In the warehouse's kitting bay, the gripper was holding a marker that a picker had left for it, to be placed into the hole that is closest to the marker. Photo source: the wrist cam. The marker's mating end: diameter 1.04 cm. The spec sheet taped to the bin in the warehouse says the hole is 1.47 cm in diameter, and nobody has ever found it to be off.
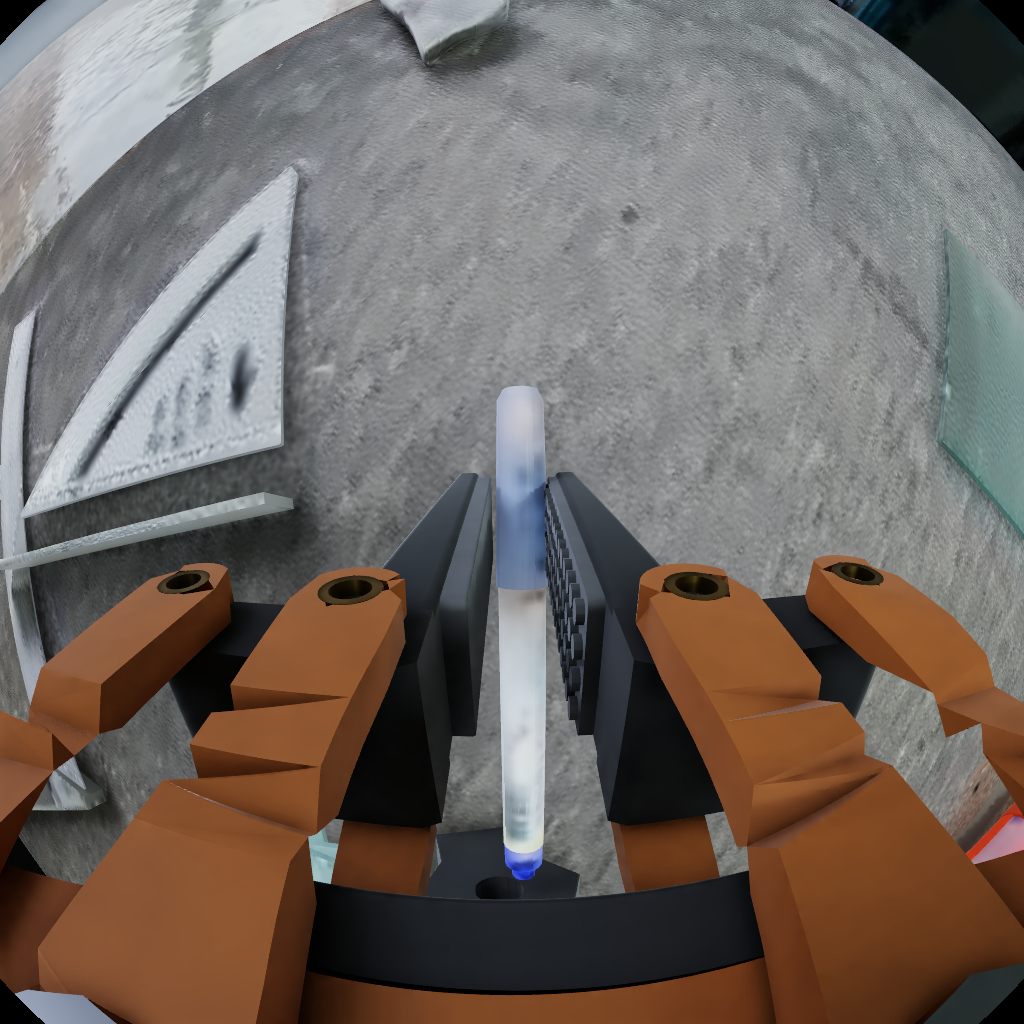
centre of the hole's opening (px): [499, 889]
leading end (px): [523, 872]
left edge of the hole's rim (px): [474, 889]
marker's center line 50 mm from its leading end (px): [523, 730]
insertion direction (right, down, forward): [0.01, 0.99, -0.13]
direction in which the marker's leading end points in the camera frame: [0.01, 1.00, 0.02]
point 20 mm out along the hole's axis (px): [497, 838]
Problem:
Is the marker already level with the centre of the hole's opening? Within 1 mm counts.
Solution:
no
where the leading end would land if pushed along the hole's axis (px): [523, 895]
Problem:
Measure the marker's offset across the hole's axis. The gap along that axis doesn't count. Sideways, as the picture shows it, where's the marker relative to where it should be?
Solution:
Too far right
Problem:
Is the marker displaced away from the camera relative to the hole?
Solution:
No
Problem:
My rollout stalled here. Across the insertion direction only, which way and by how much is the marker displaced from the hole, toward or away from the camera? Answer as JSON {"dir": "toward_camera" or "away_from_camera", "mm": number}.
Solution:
{"dir": "toward_camera", "mm": 3.1}
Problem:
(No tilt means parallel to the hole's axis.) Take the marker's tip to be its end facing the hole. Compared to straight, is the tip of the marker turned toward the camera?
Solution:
No
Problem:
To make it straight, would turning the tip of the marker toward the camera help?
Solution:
Yes
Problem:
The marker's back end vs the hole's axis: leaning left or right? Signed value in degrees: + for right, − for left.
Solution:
0
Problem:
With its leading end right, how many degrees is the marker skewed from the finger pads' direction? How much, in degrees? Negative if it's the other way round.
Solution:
0
